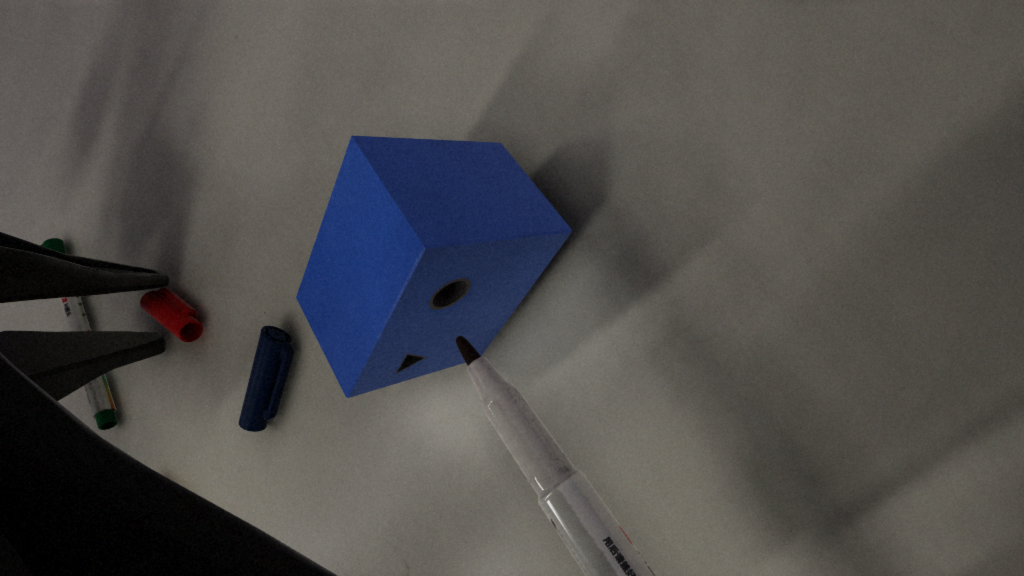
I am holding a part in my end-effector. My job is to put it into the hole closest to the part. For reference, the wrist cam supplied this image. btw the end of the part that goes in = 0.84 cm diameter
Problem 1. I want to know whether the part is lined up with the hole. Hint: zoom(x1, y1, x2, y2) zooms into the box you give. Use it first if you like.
zoom(350, 230, 610, 490)
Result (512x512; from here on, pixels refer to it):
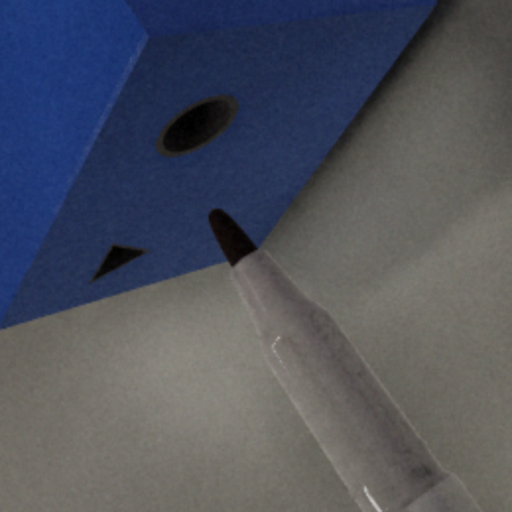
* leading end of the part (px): (212, 210)
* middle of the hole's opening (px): (197, 126)
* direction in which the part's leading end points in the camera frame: [-0.57, -0.75, 0.34]
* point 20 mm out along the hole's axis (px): (287, 264)
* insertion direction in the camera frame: [-0.53, -0.75, 0.40]
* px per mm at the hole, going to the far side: 3.9
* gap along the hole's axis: 11.8 mm
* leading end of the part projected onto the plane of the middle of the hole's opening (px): (160, 127)

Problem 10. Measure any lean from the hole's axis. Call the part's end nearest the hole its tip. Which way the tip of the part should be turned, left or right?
It should be turned to the right.

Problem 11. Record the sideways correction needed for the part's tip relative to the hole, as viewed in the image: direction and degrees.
Right, 2°

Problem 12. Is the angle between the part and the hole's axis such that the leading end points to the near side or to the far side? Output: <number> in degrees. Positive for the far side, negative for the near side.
-4

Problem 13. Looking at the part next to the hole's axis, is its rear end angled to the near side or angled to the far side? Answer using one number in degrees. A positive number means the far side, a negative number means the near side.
4

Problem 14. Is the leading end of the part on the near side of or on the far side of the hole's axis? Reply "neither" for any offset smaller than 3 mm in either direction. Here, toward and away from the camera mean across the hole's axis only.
near side

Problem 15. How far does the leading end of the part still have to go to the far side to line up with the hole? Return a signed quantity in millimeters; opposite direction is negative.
4.7
